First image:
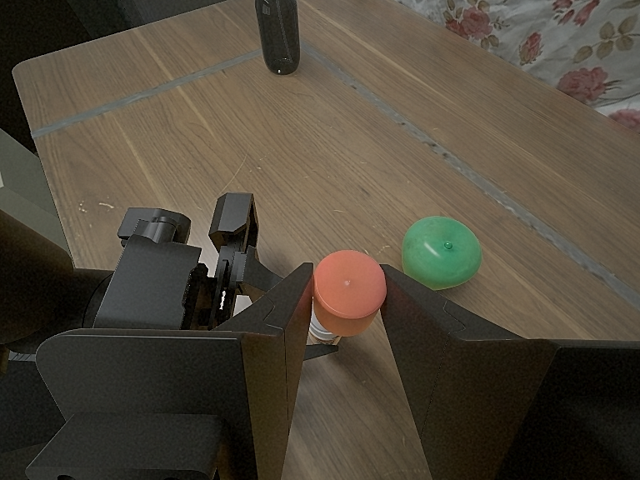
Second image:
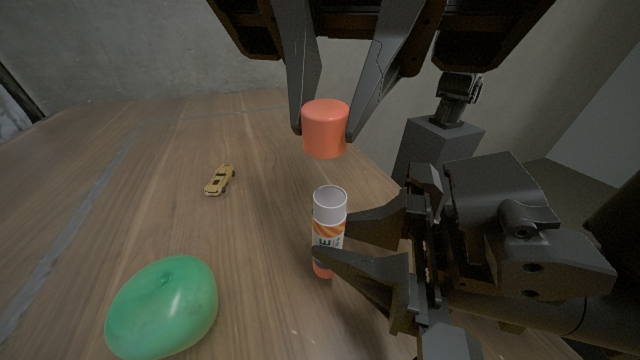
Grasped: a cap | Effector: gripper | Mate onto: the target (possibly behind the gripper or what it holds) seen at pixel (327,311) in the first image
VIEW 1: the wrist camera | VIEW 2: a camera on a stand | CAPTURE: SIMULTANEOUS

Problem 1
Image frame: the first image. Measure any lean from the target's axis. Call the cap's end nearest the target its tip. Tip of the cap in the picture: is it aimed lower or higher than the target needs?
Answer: lower
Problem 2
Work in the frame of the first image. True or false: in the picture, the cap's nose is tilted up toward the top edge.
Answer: False
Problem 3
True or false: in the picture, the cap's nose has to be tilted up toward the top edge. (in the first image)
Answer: True
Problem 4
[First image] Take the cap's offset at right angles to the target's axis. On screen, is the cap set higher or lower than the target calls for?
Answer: lower
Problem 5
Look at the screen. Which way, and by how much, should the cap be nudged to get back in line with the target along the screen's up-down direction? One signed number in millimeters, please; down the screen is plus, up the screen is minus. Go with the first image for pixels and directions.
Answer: -4.5 mm
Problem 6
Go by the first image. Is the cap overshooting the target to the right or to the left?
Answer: right
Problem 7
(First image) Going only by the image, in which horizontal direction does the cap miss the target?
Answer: Rightward
